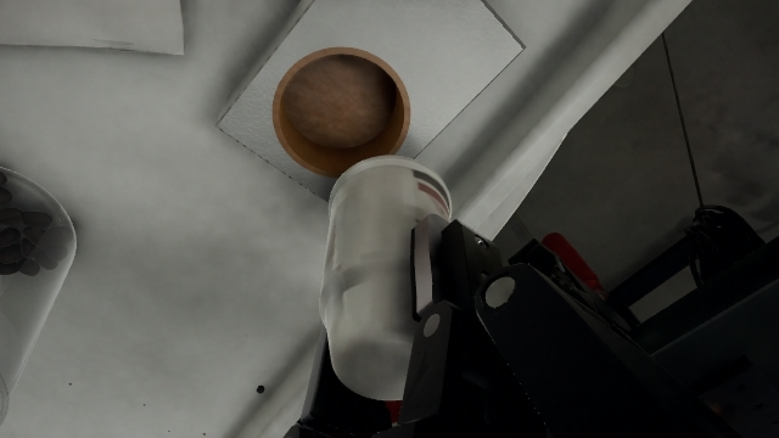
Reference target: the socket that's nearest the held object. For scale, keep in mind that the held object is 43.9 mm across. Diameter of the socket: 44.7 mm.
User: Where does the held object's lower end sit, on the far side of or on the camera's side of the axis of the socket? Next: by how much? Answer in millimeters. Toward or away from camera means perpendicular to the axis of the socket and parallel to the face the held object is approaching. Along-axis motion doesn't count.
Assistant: Far side, 29.2 mm
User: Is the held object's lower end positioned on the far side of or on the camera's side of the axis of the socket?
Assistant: Far side
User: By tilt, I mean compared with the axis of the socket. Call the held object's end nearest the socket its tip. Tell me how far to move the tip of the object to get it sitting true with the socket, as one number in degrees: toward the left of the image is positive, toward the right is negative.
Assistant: 7°
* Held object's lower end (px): (390, 207)
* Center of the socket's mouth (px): (342, 117)
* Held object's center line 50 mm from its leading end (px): (389, 309)
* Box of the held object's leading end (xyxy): [329, 153, 451, 254]
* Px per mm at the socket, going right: 2.8
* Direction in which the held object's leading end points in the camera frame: [0.00, -0.58, 0.81]
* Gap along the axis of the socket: 19.1 mm
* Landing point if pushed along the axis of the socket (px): (384, 182)
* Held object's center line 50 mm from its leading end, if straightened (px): (412, 304)
